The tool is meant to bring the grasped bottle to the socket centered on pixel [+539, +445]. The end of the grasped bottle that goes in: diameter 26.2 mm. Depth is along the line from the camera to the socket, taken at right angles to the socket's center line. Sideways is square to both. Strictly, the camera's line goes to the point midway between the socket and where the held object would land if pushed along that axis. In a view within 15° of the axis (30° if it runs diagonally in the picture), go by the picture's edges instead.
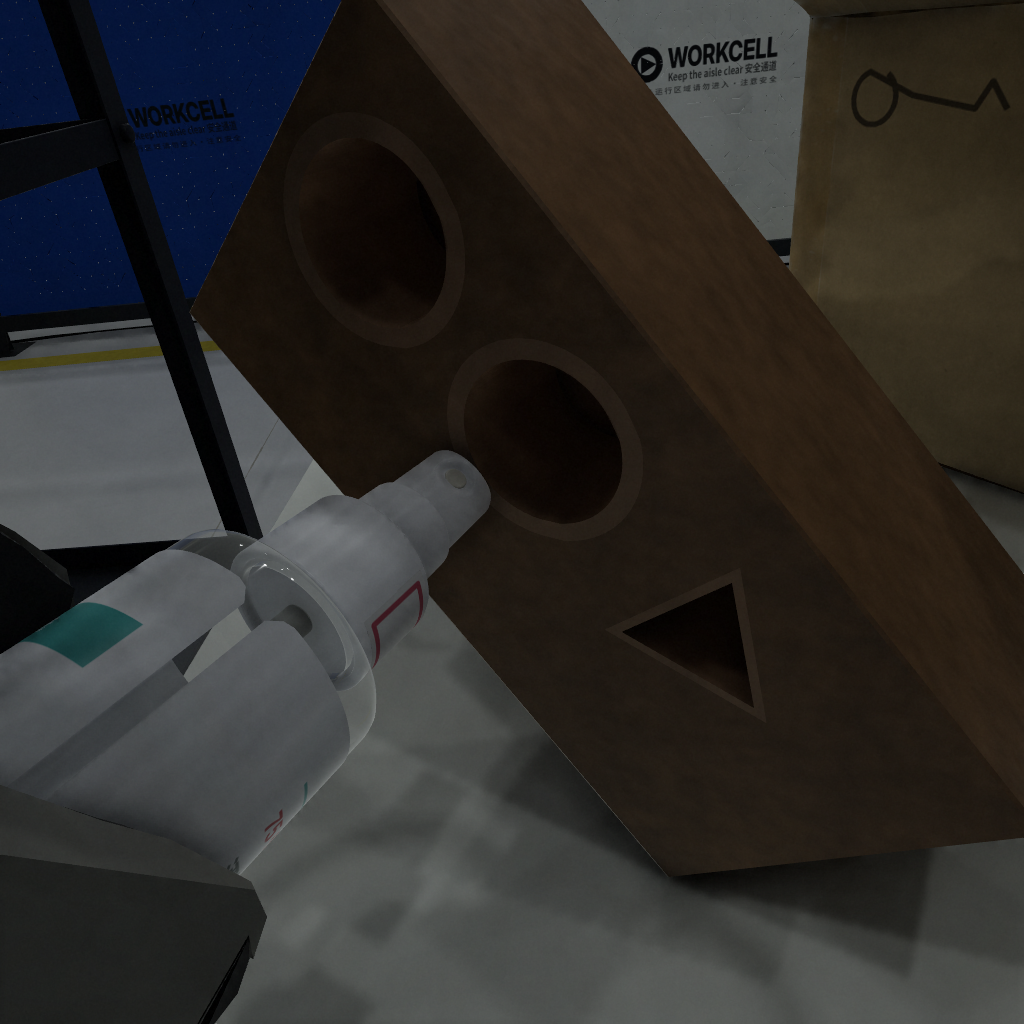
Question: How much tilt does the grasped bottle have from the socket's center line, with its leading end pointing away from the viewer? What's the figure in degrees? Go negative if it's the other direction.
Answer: -0.8

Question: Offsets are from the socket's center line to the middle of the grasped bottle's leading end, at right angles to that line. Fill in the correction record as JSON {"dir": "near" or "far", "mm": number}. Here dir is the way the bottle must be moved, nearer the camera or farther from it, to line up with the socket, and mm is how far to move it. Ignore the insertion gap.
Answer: {"dir": "near", "mm": 19.0}

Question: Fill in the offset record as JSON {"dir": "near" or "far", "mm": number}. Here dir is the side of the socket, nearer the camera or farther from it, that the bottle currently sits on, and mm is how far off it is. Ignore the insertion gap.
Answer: {"dir": "far", "mm": 19.0}
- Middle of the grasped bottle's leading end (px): (460, 482)
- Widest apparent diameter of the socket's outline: 181 px
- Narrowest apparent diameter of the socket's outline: 136 px
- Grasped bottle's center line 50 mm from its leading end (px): (266, 645)
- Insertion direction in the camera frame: [0.51, -0.50, 0.70]
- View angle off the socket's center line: 40.9 degrees
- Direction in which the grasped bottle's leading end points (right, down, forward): [0.52, -0.50, 0.69]
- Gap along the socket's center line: 2.3 mm
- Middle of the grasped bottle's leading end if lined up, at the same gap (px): (532, 451)
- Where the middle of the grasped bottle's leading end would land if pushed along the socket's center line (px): (467, 476)
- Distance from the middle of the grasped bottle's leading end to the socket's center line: 19.5 mm
